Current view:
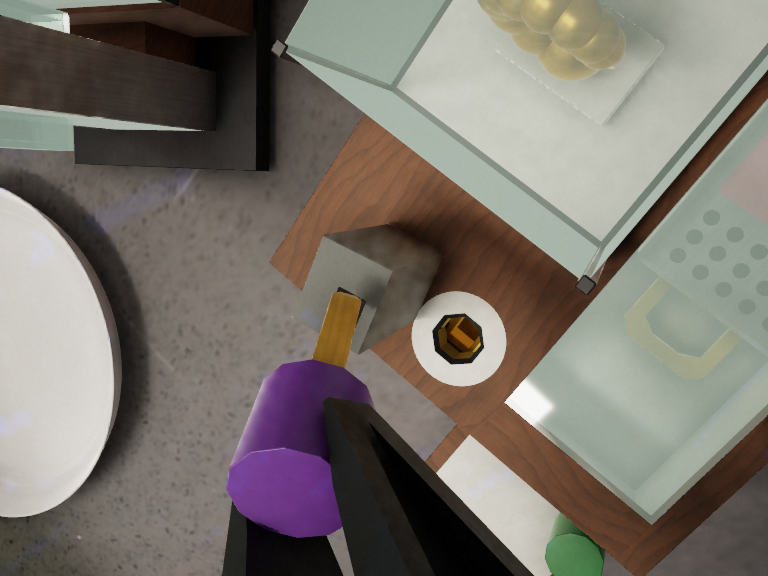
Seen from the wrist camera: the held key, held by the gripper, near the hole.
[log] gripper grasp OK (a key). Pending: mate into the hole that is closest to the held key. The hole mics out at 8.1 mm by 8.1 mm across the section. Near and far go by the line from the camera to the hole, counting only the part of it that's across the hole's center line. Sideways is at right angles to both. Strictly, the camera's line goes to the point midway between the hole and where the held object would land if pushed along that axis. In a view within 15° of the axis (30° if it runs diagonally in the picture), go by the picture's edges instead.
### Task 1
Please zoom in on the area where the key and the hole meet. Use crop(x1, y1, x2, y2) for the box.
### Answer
crop(230, 220, 430, 420)
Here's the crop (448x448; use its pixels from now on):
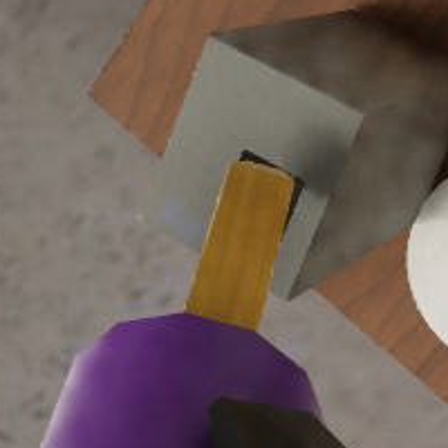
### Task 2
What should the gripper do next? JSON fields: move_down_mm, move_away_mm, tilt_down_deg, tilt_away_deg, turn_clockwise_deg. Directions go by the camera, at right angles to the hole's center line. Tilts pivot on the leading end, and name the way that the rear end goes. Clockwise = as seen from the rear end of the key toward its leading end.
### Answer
{"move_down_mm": 1.6, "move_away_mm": 4.4, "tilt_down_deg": -28, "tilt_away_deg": 1, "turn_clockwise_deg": 4}
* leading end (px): (260, 181)
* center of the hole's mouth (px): (261, 196)
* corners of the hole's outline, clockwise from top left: (243, 148), (306, 181), (279, 245), (218, 212)
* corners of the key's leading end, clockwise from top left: (239, 152), (292, 167), (280, 209), (228, 195)
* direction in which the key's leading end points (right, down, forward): [0.11, -0.55, 0.83]
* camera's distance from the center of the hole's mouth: 16.8 cm
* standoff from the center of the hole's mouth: 8 mm
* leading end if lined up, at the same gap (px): (231, 209)
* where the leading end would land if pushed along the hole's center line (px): (289, 169)
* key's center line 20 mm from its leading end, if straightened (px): (174, 216)
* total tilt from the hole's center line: 28 degrees
